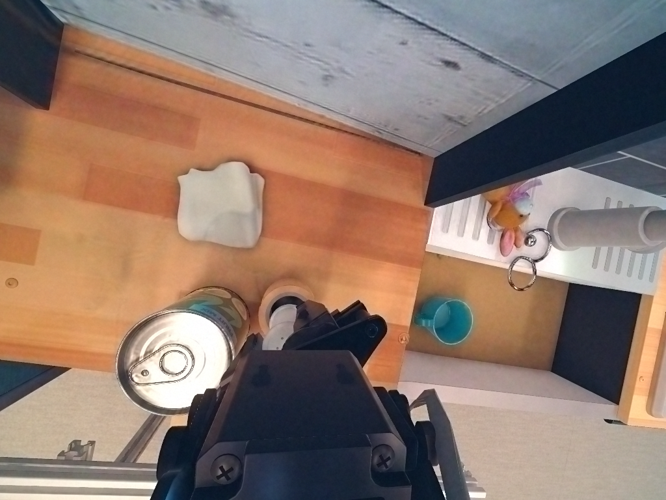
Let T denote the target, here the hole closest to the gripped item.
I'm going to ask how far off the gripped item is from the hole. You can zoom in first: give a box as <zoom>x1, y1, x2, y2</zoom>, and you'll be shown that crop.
<zoom>240, 270, 340, 370</zoom>
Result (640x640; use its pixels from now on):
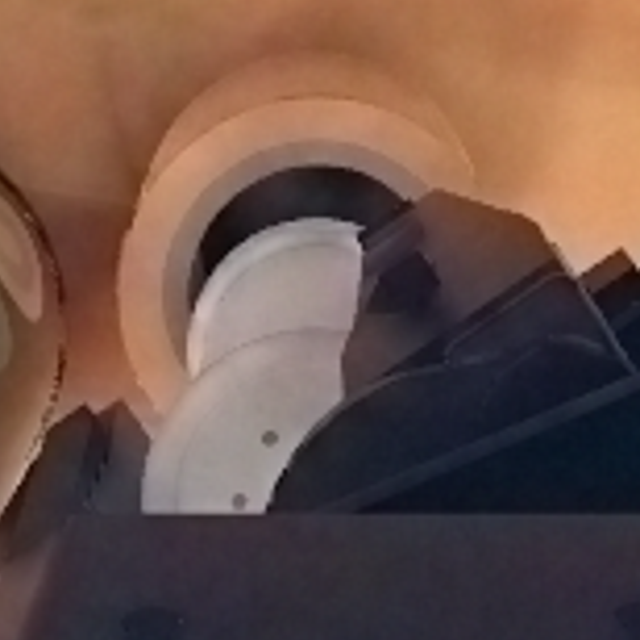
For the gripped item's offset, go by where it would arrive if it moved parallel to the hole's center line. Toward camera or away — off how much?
5 mm away from the camera.
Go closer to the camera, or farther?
Closer.
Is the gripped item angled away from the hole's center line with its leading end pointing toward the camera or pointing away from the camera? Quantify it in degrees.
away, 1.9 degrees
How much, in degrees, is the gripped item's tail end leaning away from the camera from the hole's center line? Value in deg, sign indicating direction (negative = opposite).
-1.9
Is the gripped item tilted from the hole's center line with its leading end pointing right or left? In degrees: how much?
right, 1.1 degrees
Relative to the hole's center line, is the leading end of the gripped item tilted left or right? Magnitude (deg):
right, 1.1 degrees
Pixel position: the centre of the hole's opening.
(314, 287)
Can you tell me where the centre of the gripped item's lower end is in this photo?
(313, 337)
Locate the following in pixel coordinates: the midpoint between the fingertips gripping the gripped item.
(312, 413)
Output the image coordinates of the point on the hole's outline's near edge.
(309, 165)
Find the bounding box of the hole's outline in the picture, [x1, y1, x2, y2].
[188, 165, 436, 408]
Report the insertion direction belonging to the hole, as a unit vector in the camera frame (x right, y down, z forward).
[-0.18, -0.04, 0.98]
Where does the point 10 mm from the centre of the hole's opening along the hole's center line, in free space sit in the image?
(315, 311)
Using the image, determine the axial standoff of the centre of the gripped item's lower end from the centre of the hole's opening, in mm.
2 mm
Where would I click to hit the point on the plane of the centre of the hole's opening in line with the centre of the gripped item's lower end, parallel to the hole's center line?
(313, 331)
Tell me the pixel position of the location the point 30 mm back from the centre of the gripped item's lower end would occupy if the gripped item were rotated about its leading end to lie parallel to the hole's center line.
(316, 428)
